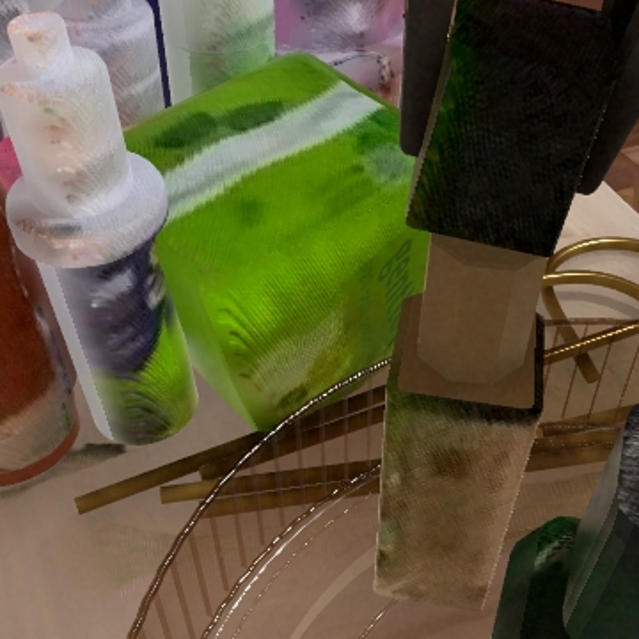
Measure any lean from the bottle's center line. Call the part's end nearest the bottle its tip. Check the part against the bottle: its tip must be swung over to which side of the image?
Right
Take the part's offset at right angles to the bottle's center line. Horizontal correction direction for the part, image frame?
right
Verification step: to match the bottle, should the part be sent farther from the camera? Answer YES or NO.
NO
